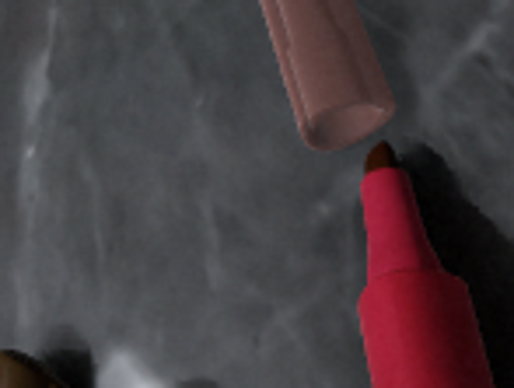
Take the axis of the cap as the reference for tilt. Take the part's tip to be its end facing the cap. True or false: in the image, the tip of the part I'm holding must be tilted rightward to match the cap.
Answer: False

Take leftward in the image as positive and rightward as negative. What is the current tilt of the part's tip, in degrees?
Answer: -7°

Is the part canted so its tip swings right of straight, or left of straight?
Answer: Right

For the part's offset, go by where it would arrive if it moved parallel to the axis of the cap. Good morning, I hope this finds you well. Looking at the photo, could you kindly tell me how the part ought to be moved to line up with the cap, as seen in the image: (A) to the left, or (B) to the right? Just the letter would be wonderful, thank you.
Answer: A

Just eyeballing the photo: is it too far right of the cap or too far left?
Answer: It's too far right.

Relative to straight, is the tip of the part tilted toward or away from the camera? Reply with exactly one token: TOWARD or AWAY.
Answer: AWAY

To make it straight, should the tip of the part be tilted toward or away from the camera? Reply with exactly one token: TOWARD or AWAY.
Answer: TOWARD
